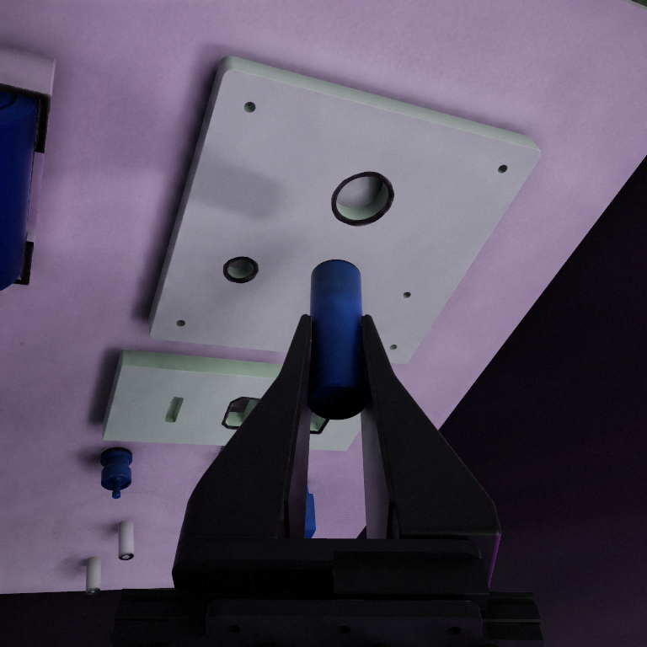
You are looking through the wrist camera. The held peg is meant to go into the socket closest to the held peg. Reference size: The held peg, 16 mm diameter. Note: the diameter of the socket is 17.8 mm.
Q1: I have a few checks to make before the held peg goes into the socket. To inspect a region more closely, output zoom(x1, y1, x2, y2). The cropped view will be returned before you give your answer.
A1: zoom(230, 130, 560, 460)
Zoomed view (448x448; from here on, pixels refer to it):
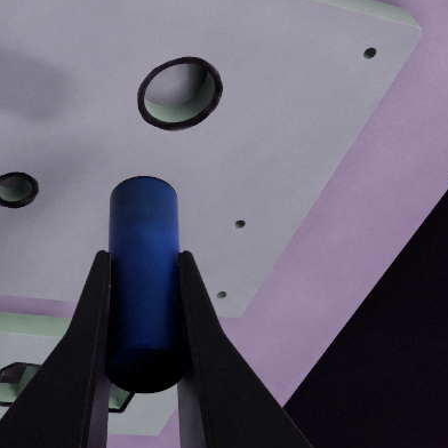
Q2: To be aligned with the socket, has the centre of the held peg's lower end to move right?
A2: yes
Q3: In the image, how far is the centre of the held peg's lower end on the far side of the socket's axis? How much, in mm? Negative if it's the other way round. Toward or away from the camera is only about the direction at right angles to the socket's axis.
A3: 4
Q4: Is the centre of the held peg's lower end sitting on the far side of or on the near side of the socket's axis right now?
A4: far side
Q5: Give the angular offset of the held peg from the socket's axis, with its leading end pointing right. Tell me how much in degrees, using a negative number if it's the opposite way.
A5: 12
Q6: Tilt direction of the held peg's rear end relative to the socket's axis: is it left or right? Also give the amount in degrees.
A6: 12 degrees left
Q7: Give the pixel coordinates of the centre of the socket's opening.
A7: [179, 94]
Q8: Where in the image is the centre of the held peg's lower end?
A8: [143, 200]
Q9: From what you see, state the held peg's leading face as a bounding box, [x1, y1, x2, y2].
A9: [109, 174, 177, 224]
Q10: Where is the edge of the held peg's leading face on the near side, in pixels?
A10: [134, 175]
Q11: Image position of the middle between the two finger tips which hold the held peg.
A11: [147, 272]
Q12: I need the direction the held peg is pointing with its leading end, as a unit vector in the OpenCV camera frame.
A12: [0.01, -0.73, 0.69]
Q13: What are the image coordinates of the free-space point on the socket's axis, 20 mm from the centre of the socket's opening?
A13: [200, 144]
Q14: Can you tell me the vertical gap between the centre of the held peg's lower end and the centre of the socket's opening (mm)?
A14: 26
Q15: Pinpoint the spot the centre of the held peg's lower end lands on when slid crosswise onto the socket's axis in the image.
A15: [207, 161]
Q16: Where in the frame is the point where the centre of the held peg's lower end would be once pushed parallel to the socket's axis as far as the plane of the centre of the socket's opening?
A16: [121, 131]
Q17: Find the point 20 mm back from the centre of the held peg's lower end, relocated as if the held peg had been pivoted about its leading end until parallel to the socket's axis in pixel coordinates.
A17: [163, 260]
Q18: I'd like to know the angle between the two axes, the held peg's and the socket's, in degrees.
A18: 12
